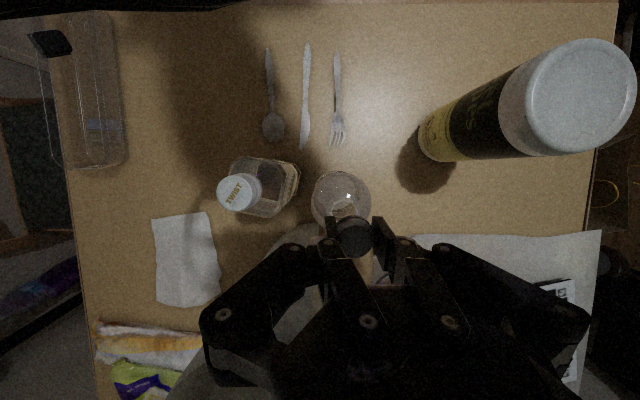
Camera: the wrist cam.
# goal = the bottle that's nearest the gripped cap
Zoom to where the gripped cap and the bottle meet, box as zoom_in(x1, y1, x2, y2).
zoom_in(290, 170, 390, 270)
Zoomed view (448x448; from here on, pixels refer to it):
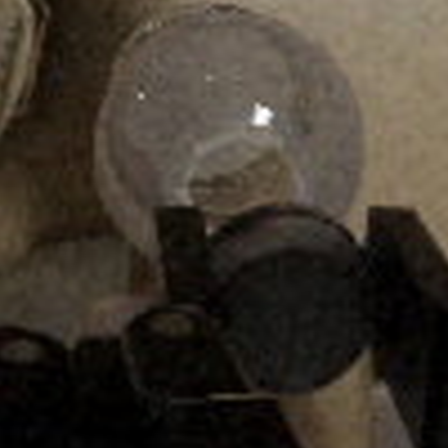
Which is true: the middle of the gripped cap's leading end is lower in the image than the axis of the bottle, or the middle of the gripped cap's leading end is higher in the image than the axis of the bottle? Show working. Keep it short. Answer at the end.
Leading end at (279, 289), bottle at (242, 191)
Gap along the axis ≈ 39.0 mm
Pushed straight on, it lands at (256, 233)
Its miss has a component of 42.4 px toward the bottom of the picture
Scale that way ≈ 5.0 px/mm
Offset = 42.4 / 5.0 = 8.5 mm
Answer: lower
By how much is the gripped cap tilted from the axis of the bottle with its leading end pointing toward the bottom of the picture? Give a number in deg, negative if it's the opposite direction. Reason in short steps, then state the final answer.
Leading end at (279, 289)
10 mm back along its center line: (290, 318)
If it were straight, that would be at (286, 307)
The difference has a component of 11.2 px toward the bottom of the picture
At about 6.39 px/mm, that's 11.2 / 6.39 = 1.8 mm
Its back end leans asin(1.8 / 10) = 10° that way, so its leading end points toward the top of the picture
Answer: -10
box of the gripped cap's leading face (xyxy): [188, 202, 369, 371]
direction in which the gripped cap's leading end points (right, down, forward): [-0.04, -0.31, 0.95]
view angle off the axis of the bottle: 12°
